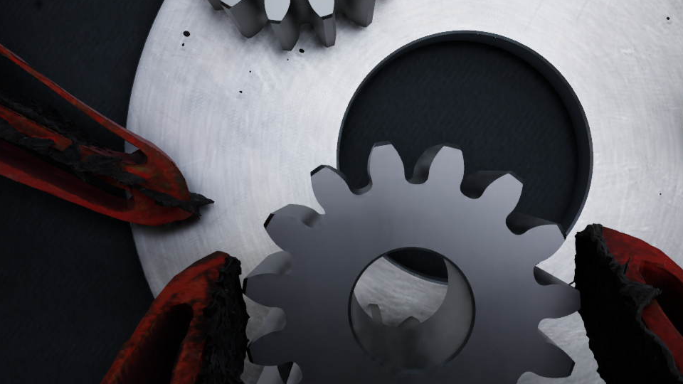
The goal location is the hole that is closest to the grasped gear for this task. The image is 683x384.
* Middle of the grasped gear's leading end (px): (400, 279)
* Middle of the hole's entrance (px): (464, 157)
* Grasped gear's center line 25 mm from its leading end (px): (411, 310)
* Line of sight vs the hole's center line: 10 deg
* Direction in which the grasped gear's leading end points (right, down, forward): [0.03, -0.02, 1.00]
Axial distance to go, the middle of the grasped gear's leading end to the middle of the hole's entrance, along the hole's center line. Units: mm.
Hard to tell from nearly end-on: about 20 to 35 mm. A side view would settle it.
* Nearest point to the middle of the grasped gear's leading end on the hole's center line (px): (495, 150)
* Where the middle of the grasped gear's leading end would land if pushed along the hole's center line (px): (388, 259)
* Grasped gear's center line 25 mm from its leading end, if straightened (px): (415, 305)
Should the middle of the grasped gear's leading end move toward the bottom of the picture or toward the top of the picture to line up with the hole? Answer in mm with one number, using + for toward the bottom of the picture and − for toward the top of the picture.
-20.4
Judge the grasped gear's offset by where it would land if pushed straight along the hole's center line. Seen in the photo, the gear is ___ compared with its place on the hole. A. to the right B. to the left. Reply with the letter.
B
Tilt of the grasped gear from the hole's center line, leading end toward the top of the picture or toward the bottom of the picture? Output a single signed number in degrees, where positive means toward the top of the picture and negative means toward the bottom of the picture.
1
